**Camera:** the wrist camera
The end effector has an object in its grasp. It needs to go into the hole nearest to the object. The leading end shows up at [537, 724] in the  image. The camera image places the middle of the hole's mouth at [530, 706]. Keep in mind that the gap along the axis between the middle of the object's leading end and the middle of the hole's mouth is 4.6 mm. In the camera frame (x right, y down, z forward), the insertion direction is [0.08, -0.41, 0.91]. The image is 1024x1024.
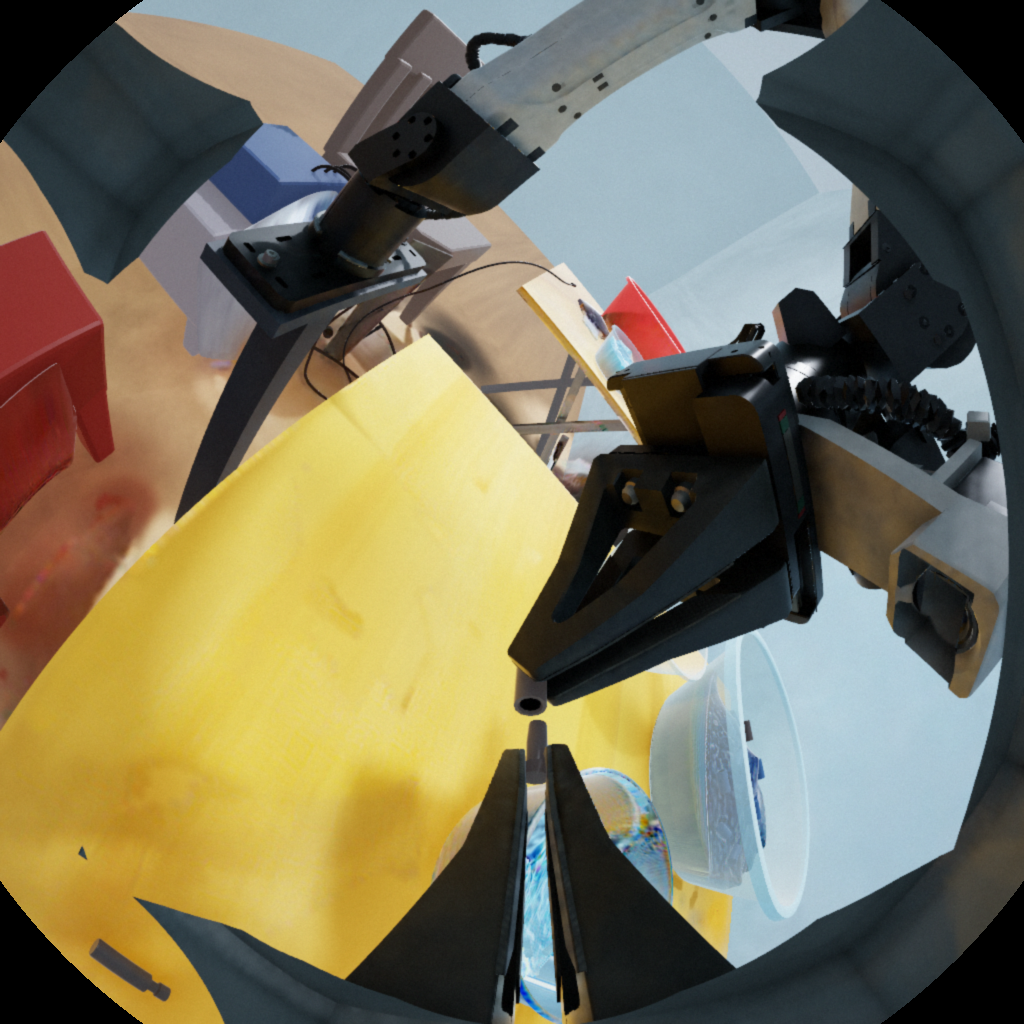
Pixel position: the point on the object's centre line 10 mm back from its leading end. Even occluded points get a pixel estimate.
[536, 757]
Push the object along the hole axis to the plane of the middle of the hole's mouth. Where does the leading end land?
[538, 711]
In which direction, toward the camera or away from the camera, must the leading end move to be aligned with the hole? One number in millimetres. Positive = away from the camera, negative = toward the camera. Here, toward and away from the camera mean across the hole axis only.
-2.1
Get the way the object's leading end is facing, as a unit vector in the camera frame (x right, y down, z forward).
[0.07, -0.42, 0.90]
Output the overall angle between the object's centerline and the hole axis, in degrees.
0.7
